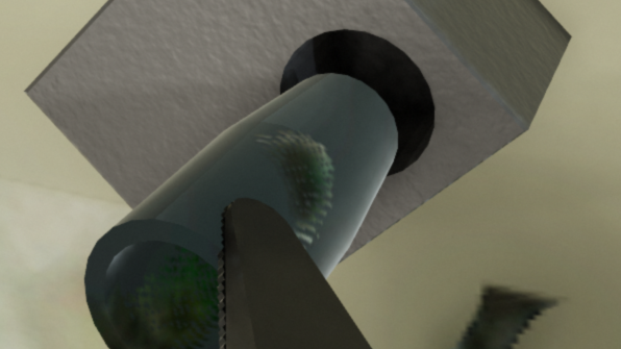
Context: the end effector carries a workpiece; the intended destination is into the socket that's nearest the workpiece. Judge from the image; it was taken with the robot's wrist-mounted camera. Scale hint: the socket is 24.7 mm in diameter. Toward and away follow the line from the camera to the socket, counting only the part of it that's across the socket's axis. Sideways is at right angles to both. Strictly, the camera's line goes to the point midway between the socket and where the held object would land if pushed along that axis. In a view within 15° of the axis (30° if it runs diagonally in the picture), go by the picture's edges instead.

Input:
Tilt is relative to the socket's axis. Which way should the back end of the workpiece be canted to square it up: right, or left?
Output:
It should be canted right.
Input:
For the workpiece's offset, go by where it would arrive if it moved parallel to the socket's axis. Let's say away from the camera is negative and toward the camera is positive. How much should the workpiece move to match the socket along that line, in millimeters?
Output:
+3.3 mm
